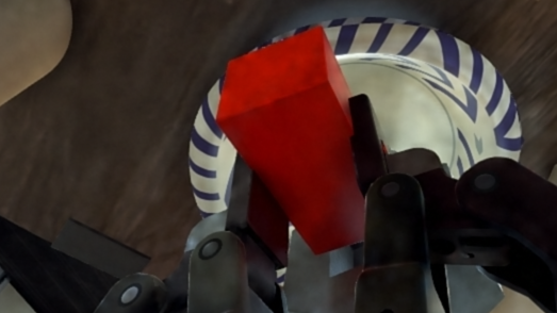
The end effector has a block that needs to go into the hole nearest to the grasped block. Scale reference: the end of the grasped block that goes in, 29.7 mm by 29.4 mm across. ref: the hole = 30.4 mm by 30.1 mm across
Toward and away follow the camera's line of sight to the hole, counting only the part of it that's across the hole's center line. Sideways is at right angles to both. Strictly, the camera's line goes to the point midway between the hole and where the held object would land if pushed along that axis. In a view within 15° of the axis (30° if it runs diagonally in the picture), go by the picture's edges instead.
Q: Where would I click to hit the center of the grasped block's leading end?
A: x=352, y=211
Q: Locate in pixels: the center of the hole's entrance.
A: x=366, y=231
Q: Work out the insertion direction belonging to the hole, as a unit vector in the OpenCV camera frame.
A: [0.47, 0.73, 0.50]
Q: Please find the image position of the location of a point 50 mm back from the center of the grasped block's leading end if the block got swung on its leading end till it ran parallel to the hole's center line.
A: x=269, y=93
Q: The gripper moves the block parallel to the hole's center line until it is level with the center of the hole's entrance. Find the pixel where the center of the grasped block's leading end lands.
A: x=364, y=229
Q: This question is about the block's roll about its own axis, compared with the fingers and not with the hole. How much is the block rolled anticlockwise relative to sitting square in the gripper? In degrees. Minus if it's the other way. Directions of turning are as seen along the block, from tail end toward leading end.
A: -1
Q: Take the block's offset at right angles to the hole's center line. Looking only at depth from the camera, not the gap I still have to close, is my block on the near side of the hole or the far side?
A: It's on the far side.
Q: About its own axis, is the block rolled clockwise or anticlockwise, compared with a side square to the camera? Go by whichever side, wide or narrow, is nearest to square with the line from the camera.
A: clockwise
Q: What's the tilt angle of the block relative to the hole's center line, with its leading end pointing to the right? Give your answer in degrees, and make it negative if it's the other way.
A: -4
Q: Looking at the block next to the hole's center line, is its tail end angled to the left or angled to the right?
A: right
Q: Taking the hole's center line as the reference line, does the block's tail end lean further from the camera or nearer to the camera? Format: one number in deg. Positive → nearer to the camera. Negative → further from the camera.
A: 13
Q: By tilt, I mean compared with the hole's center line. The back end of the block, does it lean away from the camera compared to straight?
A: No
